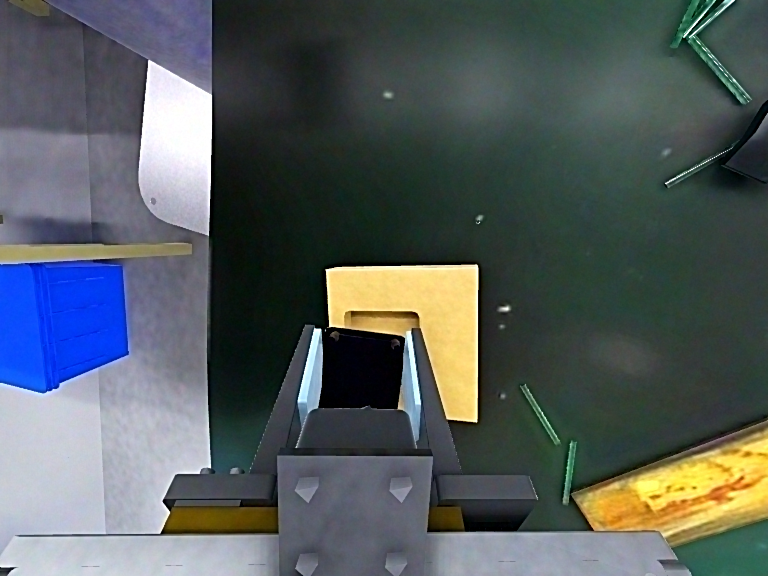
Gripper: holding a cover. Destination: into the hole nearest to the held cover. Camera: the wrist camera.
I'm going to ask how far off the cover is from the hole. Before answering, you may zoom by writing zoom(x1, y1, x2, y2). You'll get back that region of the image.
zoom(260, 260, 460, 460)
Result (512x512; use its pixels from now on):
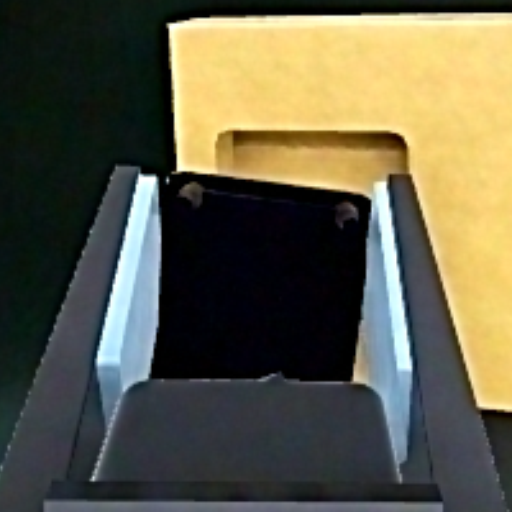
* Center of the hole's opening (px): (312, 236)
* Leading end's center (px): (256, 297)
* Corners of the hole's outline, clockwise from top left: (214, 128), (407, 132), (412, 346), (225, 330)
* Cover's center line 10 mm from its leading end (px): (254, 311)
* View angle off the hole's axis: 25 deg
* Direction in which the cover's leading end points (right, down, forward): [-0.04, 0.02, 1.00]
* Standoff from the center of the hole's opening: 26.1 mm
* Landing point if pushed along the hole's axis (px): (295, 248)
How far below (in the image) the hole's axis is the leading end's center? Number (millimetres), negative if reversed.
3.1
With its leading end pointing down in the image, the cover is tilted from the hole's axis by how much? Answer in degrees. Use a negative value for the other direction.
10
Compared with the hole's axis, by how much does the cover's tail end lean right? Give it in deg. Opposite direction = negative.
16
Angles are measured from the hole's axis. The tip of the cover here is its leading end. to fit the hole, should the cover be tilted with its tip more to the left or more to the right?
right
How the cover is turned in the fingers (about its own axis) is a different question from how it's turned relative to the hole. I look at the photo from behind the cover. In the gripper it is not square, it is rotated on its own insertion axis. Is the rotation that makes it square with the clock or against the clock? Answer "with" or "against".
against
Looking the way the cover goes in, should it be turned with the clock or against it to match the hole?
Against it
